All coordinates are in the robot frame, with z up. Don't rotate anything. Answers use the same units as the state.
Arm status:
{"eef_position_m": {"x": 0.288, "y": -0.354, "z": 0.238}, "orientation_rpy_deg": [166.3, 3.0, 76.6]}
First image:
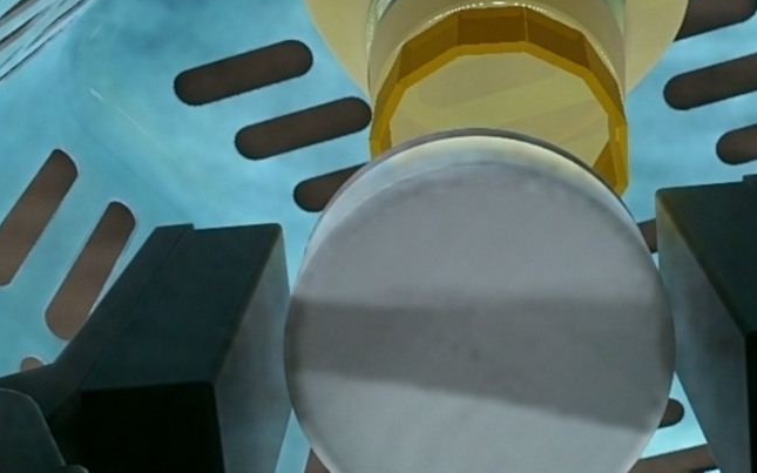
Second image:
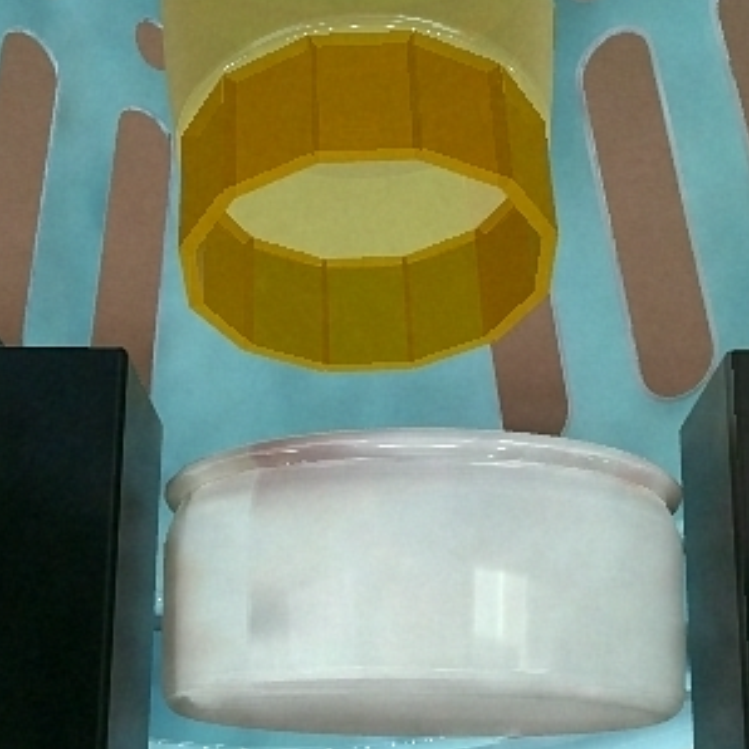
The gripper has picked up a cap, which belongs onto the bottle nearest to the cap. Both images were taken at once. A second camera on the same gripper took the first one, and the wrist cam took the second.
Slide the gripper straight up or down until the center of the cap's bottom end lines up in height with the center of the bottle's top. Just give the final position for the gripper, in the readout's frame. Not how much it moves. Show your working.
Now at {"x": 0.288, "y": -0.354, "z": 0.238}
Move by {"x": 0.000, "y": 0.000, "z": -0.024}
x: 0.288 + 0.000 = 0.288
y: -0.354 + 0.000 = -0.354
z: 0.238 - 0.024 = 0.214
Answer: {"x": 0.288, "y": -0.354, "z": 0.214}
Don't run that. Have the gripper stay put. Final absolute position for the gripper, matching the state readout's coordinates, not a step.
{"x": 0.288, "y": -0.354, "z": 0.238}
